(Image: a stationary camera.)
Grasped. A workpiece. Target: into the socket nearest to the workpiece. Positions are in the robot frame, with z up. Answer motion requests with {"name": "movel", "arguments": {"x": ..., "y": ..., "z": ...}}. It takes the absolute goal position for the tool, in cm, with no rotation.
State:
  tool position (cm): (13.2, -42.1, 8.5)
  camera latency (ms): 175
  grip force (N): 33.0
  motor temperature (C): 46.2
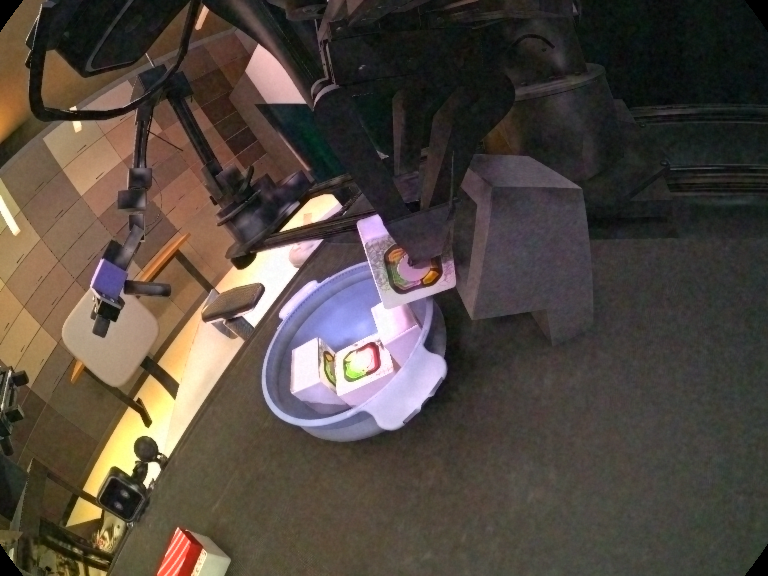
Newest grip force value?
33.0 N
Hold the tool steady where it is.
{"name": "movel", "arguments": {"x": 13.2, "y": -42.1, "z": 8.5}}
